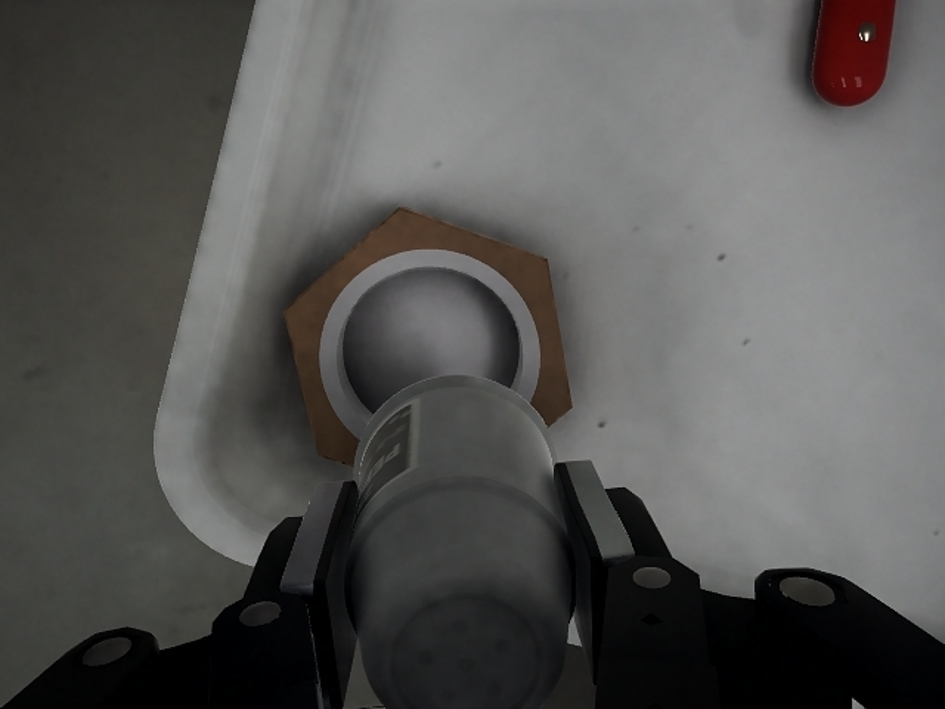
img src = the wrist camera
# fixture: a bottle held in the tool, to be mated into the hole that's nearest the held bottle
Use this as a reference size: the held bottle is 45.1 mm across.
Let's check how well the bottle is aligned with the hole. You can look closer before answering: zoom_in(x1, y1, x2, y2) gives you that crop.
zoom_in(200, 119, 790, 709)
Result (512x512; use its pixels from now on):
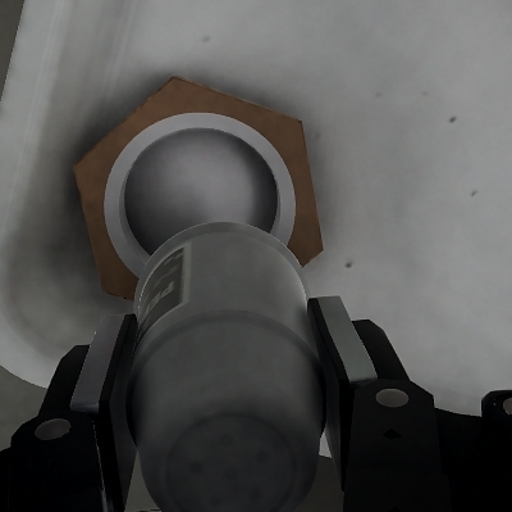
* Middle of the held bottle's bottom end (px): [222, 306]
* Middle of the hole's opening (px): [200, 208]
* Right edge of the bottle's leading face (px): [310, 305]
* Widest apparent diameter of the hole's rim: 162 px
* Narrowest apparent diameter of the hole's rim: 157 px
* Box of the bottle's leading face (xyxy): [135, 220, 310, 386]
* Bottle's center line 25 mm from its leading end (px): [224, 345]
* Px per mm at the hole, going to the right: 3.5
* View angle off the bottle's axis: 20°
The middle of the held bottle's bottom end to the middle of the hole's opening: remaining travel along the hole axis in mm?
Hard to tell when looking along the axis: about 8 to 29 mm. A look from the side would help.
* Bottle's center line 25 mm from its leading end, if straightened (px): [223, 344]
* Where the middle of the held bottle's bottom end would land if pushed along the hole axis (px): [222, 277]
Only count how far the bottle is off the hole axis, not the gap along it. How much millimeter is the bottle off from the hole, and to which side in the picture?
6 mm to the right
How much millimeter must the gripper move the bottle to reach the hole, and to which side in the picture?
6 mm to the left
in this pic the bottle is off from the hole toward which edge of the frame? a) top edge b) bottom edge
b
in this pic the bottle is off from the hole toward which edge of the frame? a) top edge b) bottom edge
b
